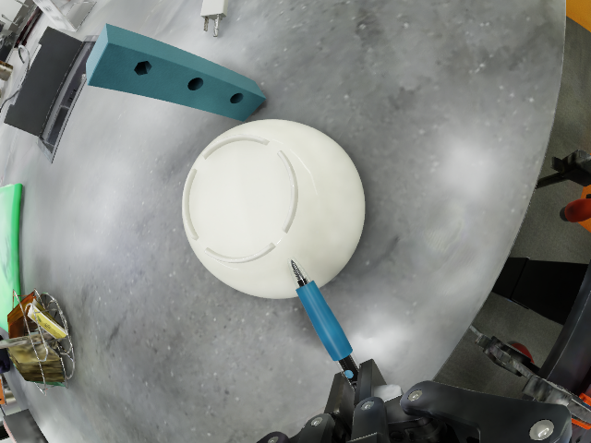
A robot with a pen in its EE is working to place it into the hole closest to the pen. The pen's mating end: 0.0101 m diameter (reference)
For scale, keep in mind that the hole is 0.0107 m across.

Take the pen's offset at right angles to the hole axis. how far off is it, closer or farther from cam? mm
farther, 2.0 mm
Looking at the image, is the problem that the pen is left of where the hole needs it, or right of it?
It's right of it.
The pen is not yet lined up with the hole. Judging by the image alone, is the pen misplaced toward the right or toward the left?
Toward the right
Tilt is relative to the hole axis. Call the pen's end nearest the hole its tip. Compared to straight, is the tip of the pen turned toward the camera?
Yes
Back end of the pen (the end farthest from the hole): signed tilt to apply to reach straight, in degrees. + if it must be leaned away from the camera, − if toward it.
-3°
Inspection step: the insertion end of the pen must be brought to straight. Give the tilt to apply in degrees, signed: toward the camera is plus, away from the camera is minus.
-3°
